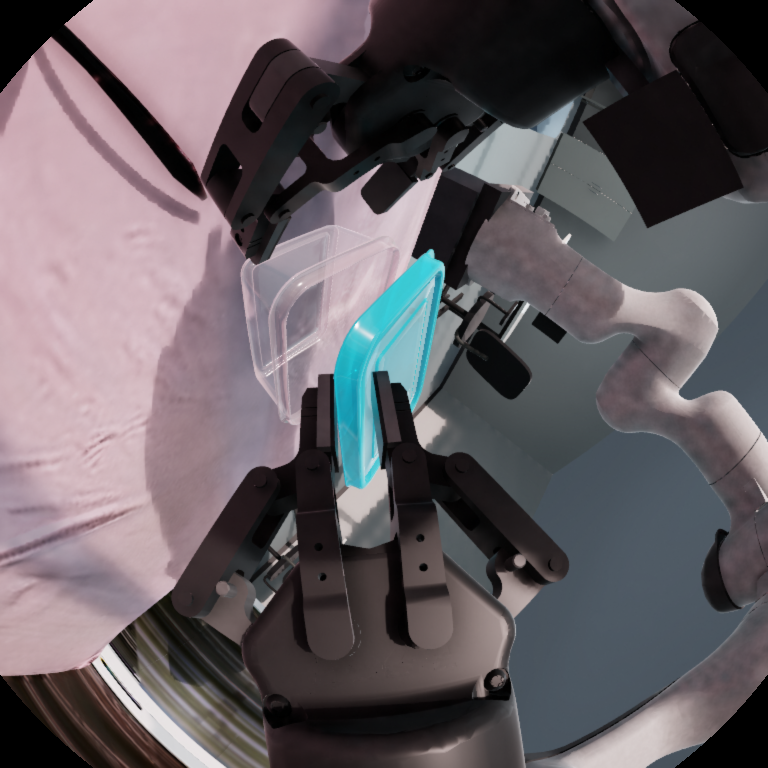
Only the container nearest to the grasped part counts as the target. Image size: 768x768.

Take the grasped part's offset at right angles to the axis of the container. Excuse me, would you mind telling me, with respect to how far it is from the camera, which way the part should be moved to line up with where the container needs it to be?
Farther from the camera
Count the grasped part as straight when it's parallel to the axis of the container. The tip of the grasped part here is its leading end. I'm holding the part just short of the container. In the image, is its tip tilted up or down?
Down
